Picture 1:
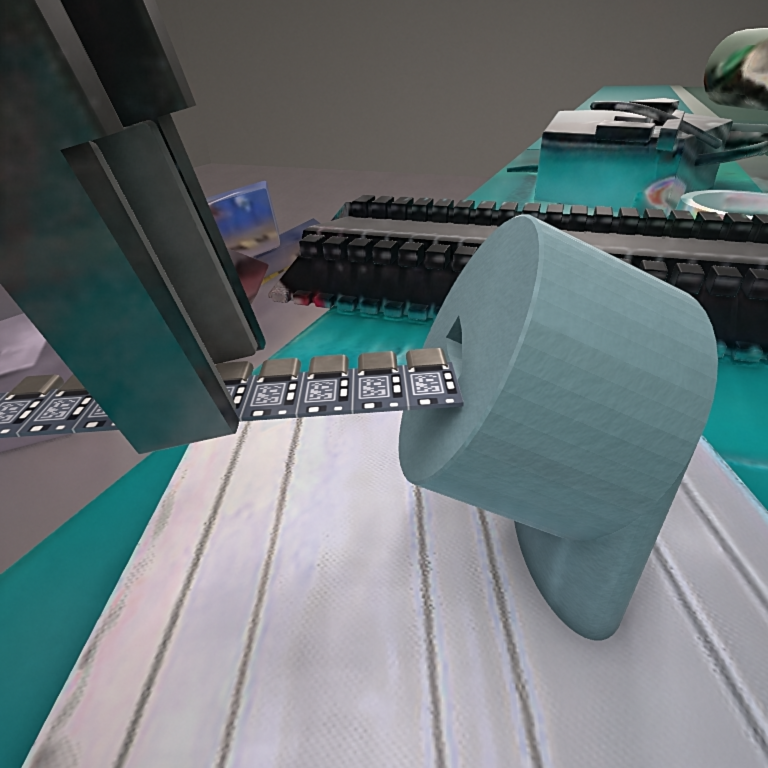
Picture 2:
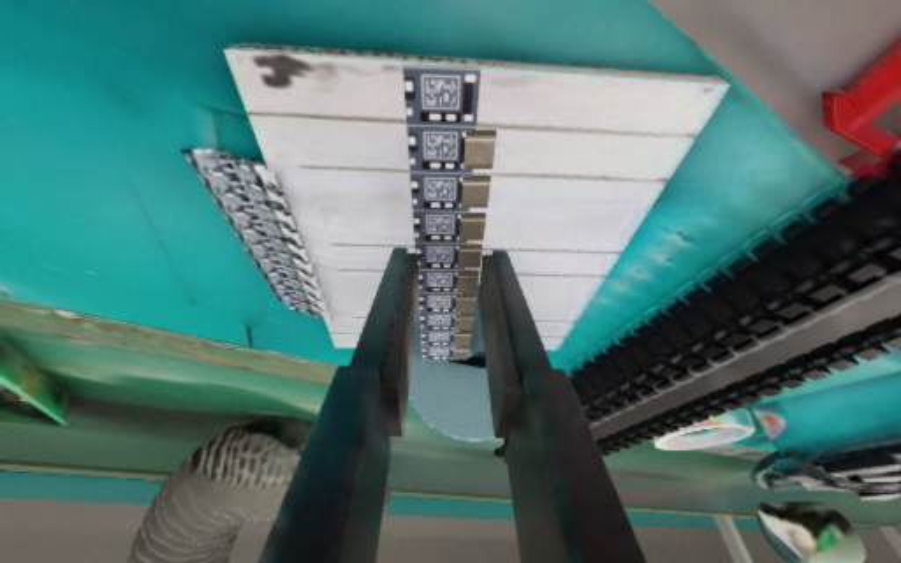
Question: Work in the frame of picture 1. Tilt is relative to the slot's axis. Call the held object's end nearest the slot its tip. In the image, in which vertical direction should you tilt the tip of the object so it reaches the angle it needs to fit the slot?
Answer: Down

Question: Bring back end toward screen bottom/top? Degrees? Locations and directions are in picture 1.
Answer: Toward screen top, 27°

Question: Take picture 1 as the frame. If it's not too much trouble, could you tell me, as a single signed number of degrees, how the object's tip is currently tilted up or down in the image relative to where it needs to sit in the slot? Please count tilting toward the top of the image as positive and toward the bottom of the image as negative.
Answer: +27°

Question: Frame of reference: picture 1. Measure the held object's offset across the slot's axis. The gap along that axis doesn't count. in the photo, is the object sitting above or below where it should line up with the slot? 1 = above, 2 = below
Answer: 2

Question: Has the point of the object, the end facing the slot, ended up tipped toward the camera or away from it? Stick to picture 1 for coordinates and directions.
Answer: Toward the camera

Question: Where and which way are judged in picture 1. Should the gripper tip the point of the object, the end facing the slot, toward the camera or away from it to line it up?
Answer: Away from it

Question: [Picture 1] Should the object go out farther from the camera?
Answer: Yes

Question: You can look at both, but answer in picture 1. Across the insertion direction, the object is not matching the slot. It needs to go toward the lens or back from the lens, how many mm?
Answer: Back from the lens, 11.8 mm.

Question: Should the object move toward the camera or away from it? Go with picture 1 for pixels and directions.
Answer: away
